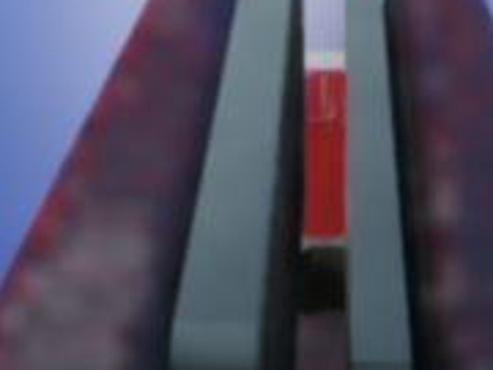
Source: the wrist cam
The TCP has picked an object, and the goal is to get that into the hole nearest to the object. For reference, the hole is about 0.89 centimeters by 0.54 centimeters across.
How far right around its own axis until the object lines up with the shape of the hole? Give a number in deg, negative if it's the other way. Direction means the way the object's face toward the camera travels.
-1.5
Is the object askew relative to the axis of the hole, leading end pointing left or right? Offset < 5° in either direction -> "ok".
ok
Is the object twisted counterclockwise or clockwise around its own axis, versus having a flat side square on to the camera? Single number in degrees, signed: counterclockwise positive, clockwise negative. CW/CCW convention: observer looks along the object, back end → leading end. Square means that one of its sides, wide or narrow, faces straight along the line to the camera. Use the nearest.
-1.8
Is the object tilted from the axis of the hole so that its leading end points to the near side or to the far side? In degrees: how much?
9.0° to the far side
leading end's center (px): (324, 208)
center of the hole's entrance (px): (326, 279)
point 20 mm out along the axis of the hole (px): (319, 60)
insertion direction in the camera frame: [0.02, 0.92, 0.40]
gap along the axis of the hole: 7.0 mm
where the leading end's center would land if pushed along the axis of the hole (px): (326, 280)
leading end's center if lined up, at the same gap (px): (324, 207)
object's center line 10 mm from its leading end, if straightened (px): (321, 97)
